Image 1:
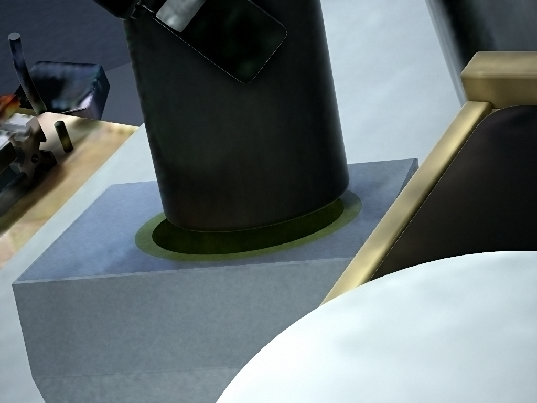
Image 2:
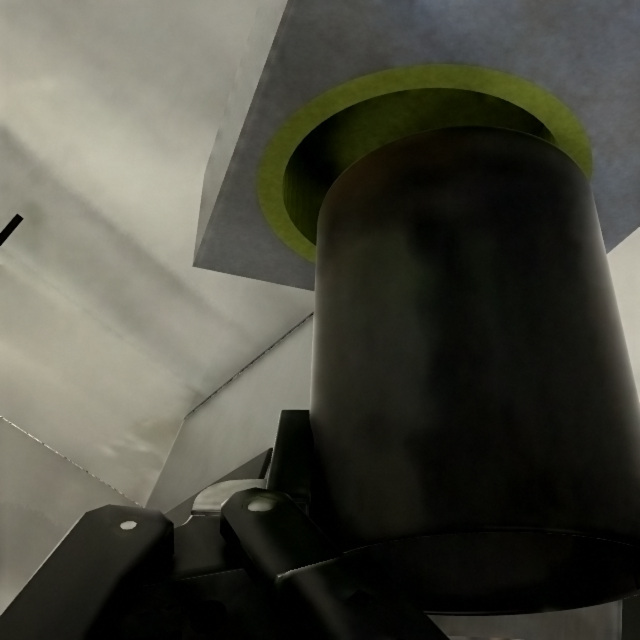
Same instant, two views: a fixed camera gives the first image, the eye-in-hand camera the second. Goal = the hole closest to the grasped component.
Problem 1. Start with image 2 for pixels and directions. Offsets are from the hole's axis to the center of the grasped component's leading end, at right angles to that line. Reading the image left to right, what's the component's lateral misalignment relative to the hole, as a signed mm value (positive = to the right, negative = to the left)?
+7 mm

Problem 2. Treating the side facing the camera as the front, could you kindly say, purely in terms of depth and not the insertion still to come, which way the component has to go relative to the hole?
Toward the front

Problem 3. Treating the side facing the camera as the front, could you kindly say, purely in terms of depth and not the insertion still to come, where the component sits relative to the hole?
Behind it

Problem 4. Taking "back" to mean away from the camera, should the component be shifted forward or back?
forward
